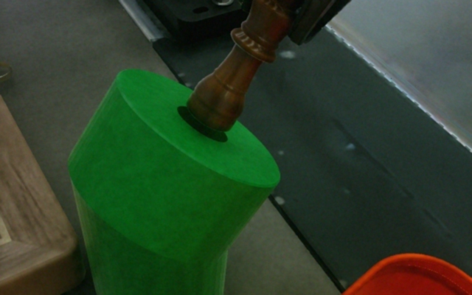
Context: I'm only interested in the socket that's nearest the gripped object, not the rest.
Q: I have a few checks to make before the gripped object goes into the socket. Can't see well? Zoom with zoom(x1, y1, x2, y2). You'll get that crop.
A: zoom(100, 0, 350, 250)
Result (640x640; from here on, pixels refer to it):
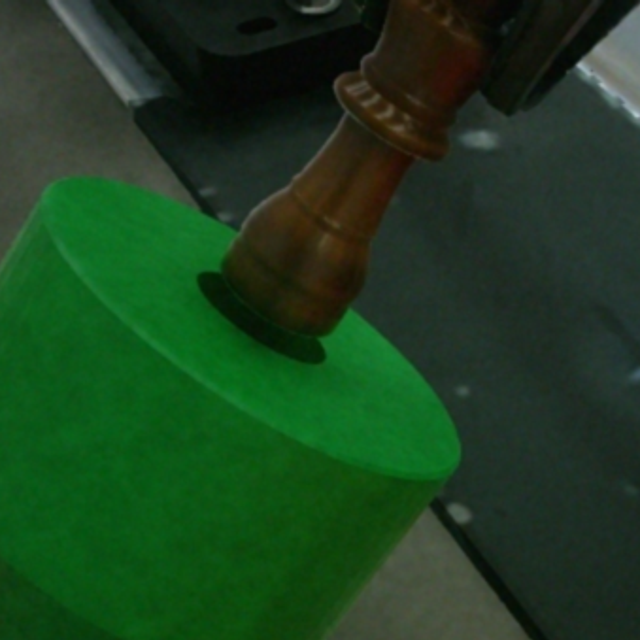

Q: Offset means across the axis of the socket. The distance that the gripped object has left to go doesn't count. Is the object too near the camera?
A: Yes

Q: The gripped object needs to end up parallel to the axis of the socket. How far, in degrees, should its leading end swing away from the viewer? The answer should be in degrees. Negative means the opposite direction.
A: -6

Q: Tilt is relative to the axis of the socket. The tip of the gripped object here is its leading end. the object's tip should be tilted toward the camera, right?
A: yes
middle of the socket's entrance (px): (262, 317)
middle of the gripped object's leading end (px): (276, 296)
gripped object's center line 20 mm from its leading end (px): (353, 177)
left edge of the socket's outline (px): (198, 273)
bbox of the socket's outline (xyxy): [197, 271, 326, 364]
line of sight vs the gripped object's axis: 68 degrees
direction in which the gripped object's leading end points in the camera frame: [-0.52, 0.76, 0.39]
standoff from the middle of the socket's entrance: 5 mm
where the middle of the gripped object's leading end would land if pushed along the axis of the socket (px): (256, 326)
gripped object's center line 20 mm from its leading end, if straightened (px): (358, 176)
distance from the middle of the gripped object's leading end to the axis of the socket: 5 mm
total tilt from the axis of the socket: 6 degrees
